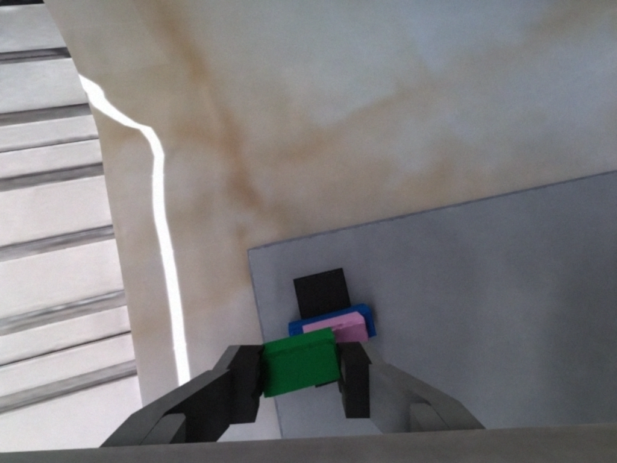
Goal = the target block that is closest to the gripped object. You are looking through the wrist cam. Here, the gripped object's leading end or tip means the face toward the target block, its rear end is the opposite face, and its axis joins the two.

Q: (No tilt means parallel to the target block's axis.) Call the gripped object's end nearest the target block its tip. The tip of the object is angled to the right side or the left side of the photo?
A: It is angled to the right side.

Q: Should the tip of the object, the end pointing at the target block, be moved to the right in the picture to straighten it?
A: No

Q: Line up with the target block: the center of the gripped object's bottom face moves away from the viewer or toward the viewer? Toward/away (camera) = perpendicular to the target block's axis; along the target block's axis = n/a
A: away

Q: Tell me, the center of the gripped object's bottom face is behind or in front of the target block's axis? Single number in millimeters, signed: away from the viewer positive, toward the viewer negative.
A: -6

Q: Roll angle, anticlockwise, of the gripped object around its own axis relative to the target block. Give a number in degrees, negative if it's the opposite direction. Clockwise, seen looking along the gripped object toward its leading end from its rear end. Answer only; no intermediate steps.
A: +0.8

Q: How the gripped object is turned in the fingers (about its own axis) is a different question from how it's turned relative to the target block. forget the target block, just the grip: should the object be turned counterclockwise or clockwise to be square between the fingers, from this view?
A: clockwise

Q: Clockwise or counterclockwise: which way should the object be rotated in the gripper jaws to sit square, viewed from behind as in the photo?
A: Clockwise

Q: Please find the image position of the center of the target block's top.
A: (339, 343)

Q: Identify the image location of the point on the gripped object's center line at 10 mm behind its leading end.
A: (300, 367)

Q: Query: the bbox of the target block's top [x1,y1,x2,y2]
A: [306, 321, 370, 366]

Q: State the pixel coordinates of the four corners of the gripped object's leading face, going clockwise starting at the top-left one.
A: (261, 344), (330, 326), (338, 362), (268, 380)

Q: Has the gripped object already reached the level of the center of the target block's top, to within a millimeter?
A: no

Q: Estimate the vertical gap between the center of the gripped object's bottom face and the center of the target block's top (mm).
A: 7

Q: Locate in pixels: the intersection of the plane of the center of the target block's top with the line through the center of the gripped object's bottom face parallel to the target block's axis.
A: (299, 345)

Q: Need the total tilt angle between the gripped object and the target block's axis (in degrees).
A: 3.6
